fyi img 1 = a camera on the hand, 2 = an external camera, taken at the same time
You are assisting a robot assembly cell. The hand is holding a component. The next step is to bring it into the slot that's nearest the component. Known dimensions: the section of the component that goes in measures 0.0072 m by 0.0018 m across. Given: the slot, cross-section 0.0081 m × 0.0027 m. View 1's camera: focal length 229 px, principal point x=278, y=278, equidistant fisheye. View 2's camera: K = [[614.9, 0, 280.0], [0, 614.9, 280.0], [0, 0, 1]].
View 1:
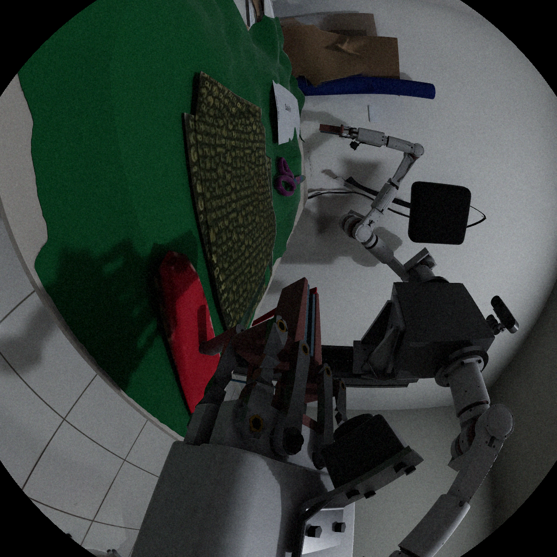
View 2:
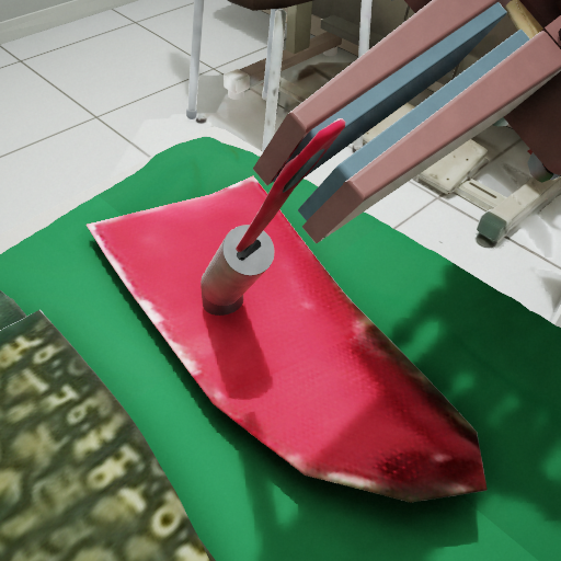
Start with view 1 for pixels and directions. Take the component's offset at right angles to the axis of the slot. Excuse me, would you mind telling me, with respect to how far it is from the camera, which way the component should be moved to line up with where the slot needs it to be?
Nearer the camera
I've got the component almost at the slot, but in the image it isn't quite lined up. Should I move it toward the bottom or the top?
bottom
